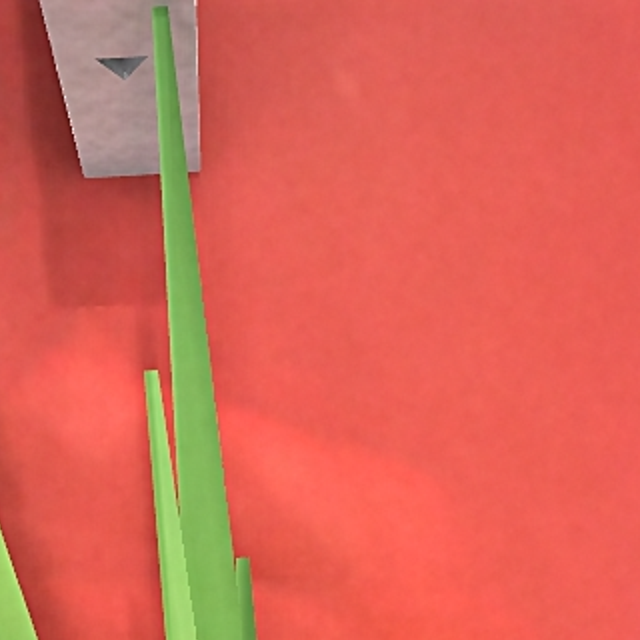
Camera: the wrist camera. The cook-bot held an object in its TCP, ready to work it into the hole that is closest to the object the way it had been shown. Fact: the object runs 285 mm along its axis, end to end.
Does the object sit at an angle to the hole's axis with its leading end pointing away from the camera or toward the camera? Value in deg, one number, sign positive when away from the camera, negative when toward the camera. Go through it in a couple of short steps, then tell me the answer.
Leading end at [160, 8]
50 mm back along its center line: [195, 443]
If it were straight, that would be at [198, 457]
The difference has a component of 12.4 px toward the camera
At about 2.96 px/mm, that's 12.4 / 2.96 = 4.2 mm
Its back end leans asin(4.2 / 50) = 5° that way, so its leading end points away from the camera
Answer: +5
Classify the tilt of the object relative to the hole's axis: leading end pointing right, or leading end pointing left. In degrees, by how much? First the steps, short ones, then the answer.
Leading end at [160, 8]
50 mm back along its center line: [195, 443]
If it were straight, that would be at [198, 457]
The difference has a component of 2.6 px left
At about 8.1 px/mm, that's 2.6 / 8.1 = 0.3 mm
Its back end leans asin(0.3 / 50) = 0° that way
Answer: 0°
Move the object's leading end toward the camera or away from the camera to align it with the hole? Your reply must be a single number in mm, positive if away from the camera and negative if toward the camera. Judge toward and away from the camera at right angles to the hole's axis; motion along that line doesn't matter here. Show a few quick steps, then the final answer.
Leading end at [160, 8], hole at [123, 69]
Gap along the axis ≈ 0.5 mm
Pushed straight in, it lands at [159, 4]
Its miss has a component of 63.9 px toward the camera
Scale that way ≈ 8.19 px/mm
Offset = 63.9 / 8.19 = 7.8 mm
Answer: +7.8
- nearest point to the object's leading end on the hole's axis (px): [123, 73]
